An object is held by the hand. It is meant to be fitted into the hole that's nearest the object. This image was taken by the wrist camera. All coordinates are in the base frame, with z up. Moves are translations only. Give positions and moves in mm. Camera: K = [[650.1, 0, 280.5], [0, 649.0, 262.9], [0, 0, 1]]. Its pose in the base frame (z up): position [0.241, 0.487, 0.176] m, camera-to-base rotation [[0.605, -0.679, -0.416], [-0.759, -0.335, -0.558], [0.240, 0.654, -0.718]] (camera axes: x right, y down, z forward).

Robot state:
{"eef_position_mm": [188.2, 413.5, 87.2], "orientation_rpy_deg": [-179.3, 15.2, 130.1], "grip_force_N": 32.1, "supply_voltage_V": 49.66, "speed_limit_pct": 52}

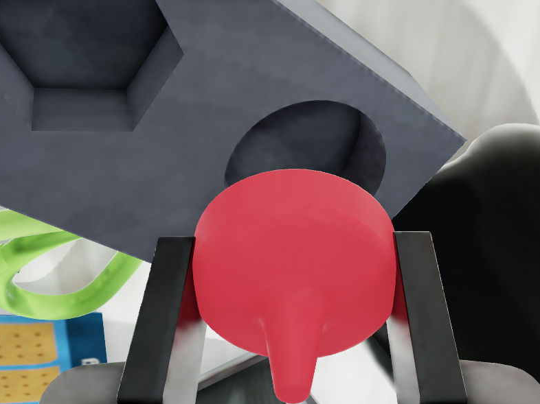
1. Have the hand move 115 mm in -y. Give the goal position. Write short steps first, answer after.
Now at [188.2, 413.5, 87.2]
Move by [0.0, -115.0, 0.0]
x: 188.2 + 0.0 = 188.2
y: 413.5 - 115.0 = 298.5
z: 87.2 + 0.0 = 87.2
Final answer: [188.2, 298.5, 87.2]
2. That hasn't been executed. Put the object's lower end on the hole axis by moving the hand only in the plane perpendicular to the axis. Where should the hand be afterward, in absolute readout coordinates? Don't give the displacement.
[187.2, 394.3, 87.2]
